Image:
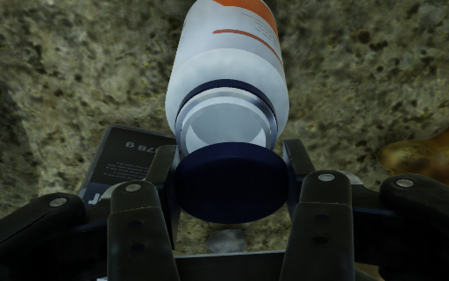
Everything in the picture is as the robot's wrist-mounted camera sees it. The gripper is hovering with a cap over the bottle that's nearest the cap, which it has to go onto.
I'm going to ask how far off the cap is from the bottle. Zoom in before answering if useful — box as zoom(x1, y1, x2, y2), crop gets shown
zoom(140, 81, 340, 281)
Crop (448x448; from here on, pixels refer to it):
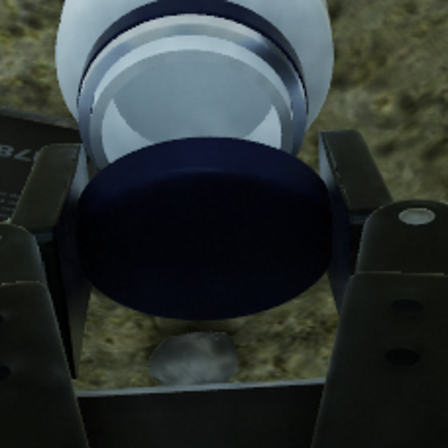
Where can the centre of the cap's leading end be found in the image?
x=204, y=219
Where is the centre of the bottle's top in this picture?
x=191, y=137
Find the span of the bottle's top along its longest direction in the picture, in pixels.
206 px
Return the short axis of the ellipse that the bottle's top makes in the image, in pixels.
167 px
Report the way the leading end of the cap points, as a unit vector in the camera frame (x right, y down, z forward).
[-0.02, -0.76, 0.65]
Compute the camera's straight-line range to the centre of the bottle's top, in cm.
17.1 cm
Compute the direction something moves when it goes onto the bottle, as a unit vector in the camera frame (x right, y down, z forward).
[0.02, -0.58, 0.82]
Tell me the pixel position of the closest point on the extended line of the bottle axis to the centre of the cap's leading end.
x=188, y=204
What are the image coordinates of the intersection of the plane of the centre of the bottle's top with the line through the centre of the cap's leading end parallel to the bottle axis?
x=205, y=151
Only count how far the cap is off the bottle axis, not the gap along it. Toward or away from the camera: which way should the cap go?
Toward the camera
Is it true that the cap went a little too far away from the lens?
Yes
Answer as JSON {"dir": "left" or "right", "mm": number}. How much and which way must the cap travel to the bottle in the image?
{"dir": "left", "mm": 2}
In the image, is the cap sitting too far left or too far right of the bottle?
Right
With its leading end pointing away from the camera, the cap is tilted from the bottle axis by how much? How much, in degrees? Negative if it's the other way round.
-14
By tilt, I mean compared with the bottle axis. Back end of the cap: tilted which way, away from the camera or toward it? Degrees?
Away from the camera, 14°
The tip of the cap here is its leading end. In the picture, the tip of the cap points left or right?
left
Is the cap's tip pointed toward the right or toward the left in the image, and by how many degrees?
Toward the left, 3°
